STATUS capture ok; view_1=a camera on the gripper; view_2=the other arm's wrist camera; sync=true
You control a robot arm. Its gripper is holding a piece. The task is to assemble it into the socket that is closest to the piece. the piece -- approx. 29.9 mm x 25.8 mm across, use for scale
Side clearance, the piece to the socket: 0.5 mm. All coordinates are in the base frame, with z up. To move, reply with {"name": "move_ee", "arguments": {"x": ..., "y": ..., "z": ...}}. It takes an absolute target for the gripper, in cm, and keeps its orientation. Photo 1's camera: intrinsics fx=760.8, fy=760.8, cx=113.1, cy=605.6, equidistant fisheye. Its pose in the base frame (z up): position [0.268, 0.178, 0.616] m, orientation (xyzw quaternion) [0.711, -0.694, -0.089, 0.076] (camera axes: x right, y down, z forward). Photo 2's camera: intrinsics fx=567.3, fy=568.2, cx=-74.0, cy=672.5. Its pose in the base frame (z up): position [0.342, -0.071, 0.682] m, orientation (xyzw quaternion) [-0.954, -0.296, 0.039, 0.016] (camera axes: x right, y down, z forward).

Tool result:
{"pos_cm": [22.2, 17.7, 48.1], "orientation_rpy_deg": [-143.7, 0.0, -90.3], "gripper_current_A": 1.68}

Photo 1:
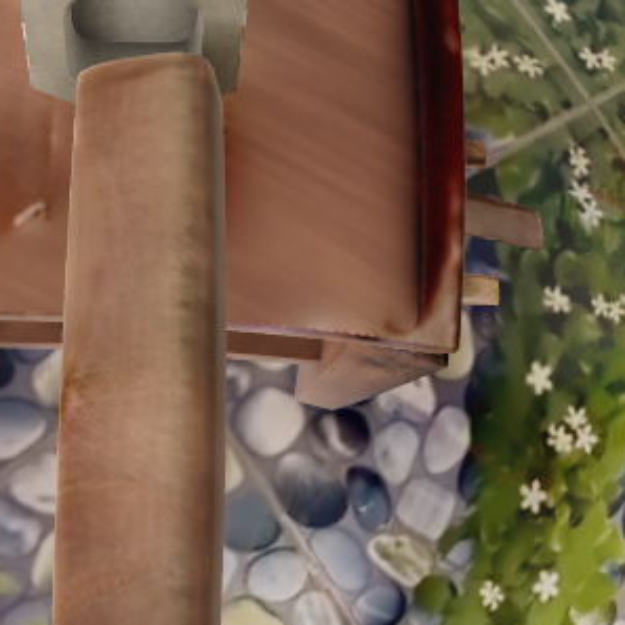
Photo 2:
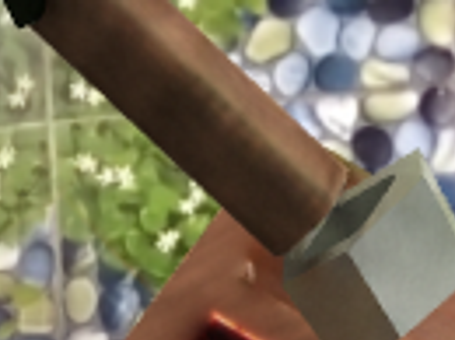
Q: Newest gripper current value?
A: 1.68 A
